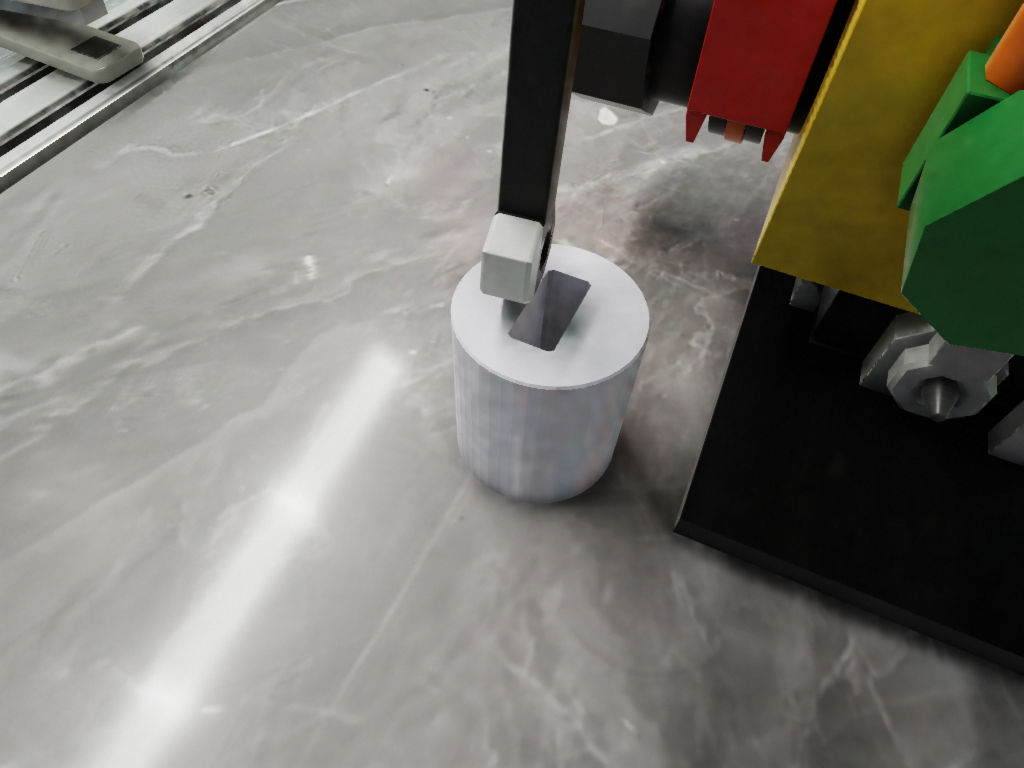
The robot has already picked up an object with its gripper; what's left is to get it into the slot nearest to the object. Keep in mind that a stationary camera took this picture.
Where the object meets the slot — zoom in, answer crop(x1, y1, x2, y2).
crop(230, 0, 740, 510)
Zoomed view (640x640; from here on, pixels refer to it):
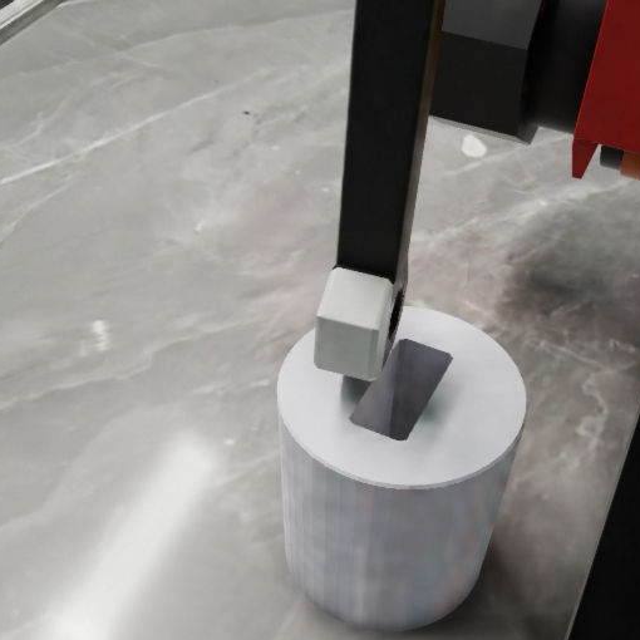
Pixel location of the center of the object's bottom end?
(358, 356)
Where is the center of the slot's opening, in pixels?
(402, 387)
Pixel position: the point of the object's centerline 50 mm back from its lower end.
(392, 50)
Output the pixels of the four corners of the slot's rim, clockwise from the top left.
(401, 336), (455, 355), (404, 443), (346, 421)
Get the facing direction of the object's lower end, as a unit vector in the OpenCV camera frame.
[-0.08, 0.68, 0.73]
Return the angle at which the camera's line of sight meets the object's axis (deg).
52°
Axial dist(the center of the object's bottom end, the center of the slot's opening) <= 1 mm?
No
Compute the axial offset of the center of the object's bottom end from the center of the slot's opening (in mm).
4.2 mm
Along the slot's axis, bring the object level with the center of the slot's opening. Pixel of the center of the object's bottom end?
(357, 373)
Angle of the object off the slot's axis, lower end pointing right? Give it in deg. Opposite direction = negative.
-2
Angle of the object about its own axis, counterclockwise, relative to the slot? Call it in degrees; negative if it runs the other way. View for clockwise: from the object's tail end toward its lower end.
9
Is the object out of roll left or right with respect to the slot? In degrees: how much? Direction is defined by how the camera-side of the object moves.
Right, 9°
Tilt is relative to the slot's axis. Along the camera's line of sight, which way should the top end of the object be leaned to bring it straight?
Toward the camera
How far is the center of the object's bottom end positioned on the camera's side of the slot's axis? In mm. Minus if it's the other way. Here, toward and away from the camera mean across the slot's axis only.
-2.3
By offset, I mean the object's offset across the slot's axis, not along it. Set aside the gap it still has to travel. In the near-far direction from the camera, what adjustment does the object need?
Move it nearer the camera.
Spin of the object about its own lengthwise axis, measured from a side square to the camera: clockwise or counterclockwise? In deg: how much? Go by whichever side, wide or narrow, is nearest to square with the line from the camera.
Clockwise, 12°
